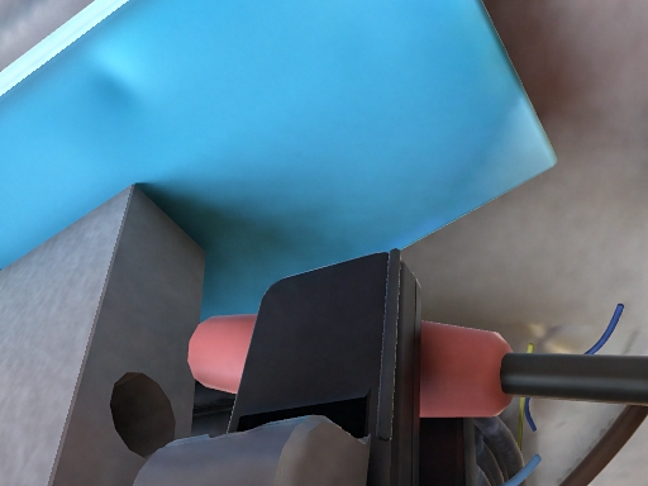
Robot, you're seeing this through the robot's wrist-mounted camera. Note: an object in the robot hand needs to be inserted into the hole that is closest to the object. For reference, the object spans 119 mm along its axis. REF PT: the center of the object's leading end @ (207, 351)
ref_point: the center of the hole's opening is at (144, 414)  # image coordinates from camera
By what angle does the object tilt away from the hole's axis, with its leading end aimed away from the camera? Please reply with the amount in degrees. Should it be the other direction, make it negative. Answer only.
21

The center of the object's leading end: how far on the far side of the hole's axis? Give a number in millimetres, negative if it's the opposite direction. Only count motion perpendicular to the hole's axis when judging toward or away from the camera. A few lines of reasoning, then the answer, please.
Leading end at (207, 351), hole at (144, 414)
Gap along the axis ≈ 13.2 mm
Pushed straight in, it lands at (148, 382)
Its miss has a component of 17.2 px away from the camera
Scale that way ≈ 3.78 px/mm
Offset = 17.2 / 3.78 = 4.6 mm
Answer: 4.6

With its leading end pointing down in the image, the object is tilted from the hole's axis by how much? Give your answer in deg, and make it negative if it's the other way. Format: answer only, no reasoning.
-21

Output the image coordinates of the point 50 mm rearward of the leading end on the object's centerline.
(496, 368)

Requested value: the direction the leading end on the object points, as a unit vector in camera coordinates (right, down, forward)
[-0.81, 0.07, 0.58]

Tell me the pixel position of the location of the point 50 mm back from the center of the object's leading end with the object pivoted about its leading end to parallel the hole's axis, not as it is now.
(474, 209)
